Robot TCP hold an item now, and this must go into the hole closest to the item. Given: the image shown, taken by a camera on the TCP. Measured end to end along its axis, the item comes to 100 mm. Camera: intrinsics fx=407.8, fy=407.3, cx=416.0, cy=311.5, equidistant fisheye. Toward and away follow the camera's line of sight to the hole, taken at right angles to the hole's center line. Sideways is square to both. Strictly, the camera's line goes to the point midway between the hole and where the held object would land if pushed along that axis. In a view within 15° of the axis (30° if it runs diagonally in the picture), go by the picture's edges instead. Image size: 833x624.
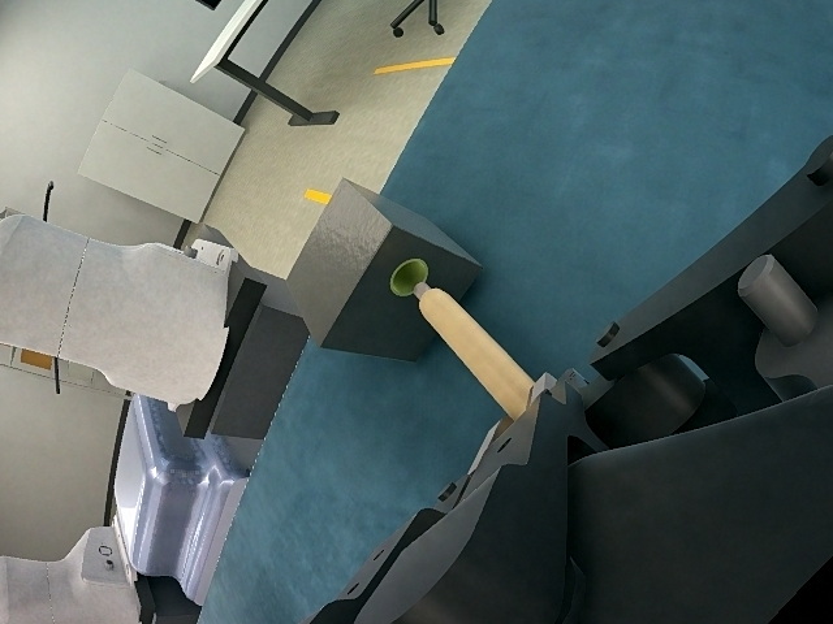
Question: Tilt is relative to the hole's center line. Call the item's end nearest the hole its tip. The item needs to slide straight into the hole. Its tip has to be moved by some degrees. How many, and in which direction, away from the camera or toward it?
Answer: 4 degrees, away from the camera.
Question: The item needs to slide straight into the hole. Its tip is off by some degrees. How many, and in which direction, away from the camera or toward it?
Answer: 4 degrees, toward the camera.
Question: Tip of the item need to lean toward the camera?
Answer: No
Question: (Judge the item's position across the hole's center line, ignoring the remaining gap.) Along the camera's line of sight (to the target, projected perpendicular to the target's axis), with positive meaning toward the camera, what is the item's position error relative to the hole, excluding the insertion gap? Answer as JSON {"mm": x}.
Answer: {"mm": 2}
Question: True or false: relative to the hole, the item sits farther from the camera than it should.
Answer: False
